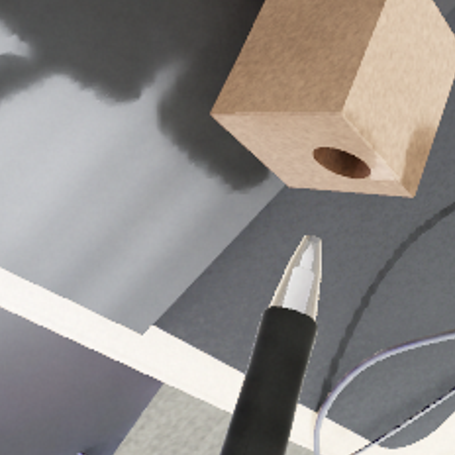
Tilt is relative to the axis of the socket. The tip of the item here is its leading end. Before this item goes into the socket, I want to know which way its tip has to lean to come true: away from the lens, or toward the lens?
Toward the lens

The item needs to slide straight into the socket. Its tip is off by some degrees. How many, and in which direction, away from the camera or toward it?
6 degrees, away from the camera.

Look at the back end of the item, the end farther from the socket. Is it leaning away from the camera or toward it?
Toward it

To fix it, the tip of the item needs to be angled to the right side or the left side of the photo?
It needs to be angled to the right side.
